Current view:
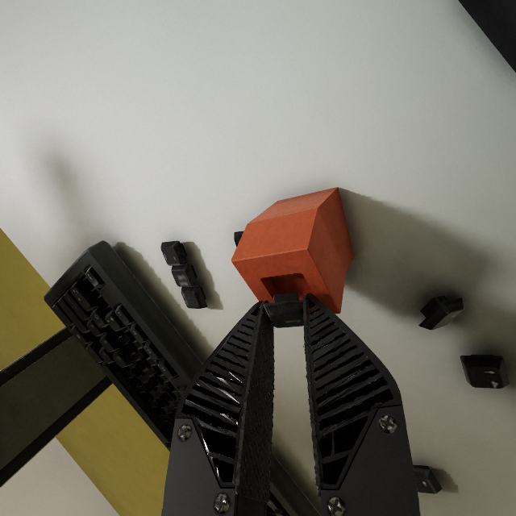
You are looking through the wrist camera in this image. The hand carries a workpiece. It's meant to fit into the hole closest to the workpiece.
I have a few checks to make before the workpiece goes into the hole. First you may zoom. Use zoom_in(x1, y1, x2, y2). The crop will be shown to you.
zoom_in(240, 230, 340, 330)
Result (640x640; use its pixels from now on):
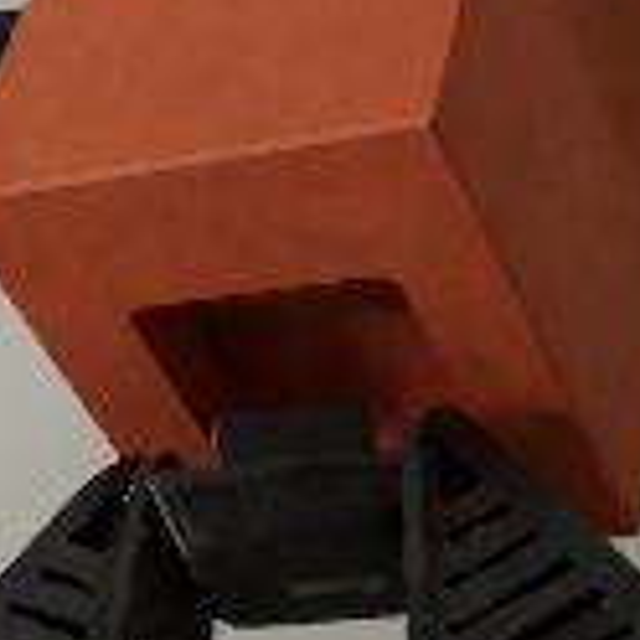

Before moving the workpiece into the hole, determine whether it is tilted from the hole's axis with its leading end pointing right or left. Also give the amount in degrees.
left, 16.5°

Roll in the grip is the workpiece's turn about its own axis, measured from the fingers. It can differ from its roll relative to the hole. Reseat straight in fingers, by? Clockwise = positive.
-9.1°

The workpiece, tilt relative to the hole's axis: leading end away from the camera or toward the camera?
toward

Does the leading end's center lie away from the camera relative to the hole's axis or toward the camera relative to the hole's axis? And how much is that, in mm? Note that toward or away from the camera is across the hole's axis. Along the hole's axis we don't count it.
away, 0.5 mm

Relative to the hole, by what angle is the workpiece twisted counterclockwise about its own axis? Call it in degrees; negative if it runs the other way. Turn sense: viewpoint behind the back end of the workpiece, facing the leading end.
-16.7

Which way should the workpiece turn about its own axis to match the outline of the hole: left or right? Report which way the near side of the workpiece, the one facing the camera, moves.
left

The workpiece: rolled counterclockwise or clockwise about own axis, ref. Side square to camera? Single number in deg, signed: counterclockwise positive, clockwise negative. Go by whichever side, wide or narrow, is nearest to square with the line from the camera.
+6.3
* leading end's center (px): [300, 441]
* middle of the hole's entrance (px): [313, 391]
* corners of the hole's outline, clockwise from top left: [121, 310], [394, 273], [502, 472], [242, 493]
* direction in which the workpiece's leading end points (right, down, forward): [-0.01, -0.85, 0.53]
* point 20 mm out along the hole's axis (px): [247, 638]
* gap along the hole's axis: 4.0 mm
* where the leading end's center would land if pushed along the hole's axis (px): [312, 395]
